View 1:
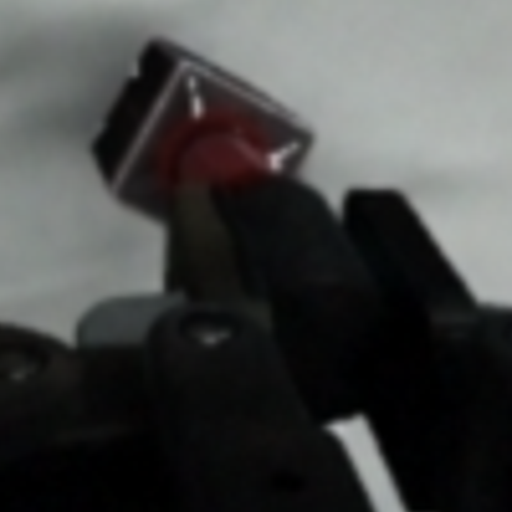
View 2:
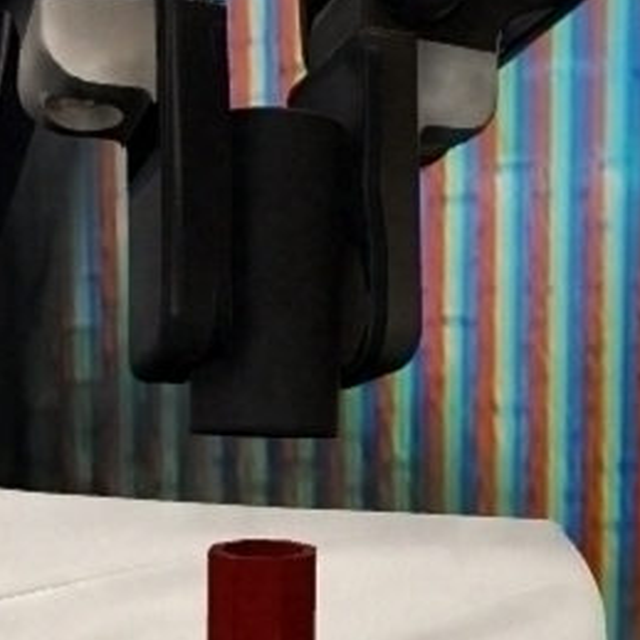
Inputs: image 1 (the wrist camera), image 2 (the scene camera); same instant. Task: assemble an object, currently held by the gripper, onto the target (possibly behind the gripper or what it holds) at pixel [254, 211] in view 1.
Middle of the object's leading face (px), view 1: [273, 236]
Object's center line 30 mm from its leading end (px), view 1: [313, 334]
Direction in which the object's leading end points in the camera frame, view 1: [0.02, -0.18, 0.98]
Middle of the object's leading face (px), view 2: [263, 435]
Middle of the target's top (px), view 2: [263, 548]
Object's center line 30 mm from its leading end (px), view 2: [271, 170]
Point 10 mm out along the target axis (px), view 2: [263, 460]
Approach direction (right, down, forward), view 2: [0.00, 1.00, 0.08]
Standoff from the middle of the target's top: 12.7 mm
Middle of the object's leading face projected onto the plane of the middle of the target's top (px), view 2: [263, 547]
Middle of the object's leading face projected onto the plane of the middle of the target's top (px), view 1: [253, 214]
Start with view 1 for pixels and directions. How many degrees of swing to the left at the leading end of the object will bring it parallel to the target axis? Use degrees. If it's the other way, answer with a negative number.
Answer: 4
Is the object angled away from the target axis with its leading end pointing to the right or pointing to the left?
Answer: Right
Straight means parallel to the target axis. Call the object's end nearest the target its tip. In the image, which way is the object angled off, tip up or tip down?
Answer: Tip up
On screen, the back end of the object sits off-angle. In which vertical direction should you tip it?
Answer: Up
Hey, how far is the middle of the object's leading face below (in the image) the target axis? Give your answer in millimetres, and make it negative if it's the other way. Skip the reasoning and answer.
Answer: 0.4
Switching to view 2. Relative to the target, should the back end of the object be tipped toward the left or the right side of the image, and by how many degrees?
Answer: Toward the left side, 2 degrees
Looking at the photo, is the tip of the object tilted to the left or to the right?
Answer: To the left.
